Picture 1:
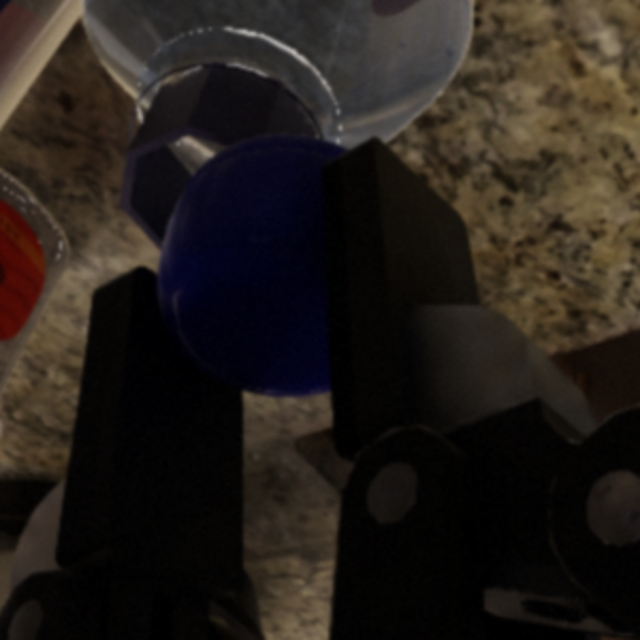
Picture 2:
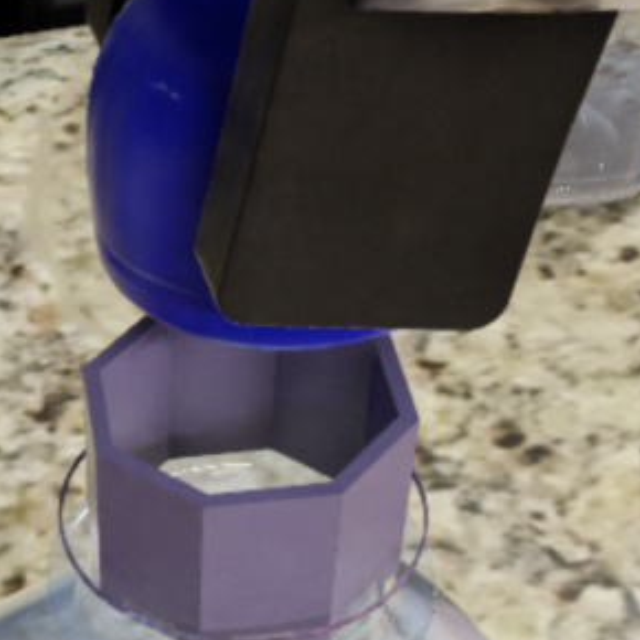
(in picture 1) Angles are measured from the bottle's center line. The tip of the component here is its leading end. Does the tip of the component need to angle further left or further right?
Further right
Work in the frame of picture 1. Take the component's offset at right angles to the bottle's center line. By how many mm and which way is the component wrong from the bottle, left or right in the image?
12.5 mm right
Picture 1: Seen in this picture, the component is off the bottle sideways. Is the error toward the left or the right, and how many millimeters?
Toward the right, 12.5 mm
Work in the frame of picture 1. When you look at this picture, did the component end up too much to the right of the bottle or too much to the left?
right
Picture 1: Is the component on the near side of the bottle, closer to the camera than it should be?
Yes
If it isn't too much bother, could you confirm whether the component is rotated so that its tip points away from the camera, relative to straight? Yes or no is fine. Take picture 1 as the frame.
Yes
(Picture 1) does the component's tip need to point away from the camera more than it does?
no
